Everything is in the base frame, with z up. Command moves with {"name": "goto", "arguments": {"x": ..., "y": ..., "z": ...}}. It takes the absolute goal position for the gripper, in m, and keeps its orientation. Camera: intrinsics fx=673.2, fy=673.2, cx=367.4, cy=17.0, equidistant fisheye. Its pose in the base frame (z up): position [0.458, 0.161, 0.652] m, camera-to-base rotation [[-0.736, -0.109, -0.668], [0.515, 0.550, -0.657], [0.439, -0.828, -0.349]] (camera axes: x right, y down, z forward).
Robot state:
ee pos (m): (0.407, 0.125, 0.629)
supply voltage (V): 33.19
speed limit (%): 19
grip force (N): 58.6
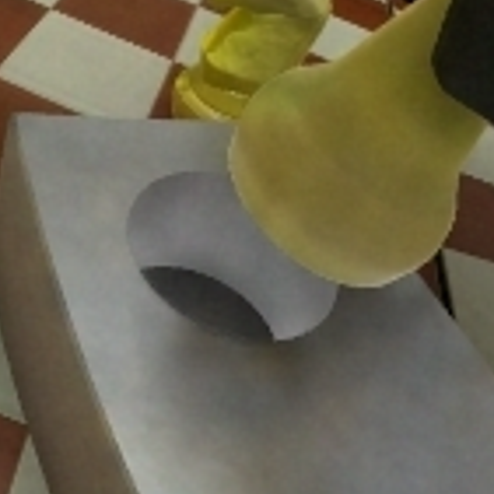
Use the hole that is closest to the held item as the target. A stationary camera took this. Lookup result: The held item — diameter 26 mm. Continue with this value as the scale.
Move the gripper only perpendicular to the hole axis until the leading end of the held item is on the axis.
{"name": "goto", "arguments": {"x": 0.412, "y": 0.122, "z": 0.629}}

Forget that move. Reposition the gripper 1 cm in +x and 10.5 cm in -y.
{"name": "goto", "arguments": {"x": 0.417, "y": 0.020, "z": 0.629}}

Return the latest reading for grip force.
58.6 N
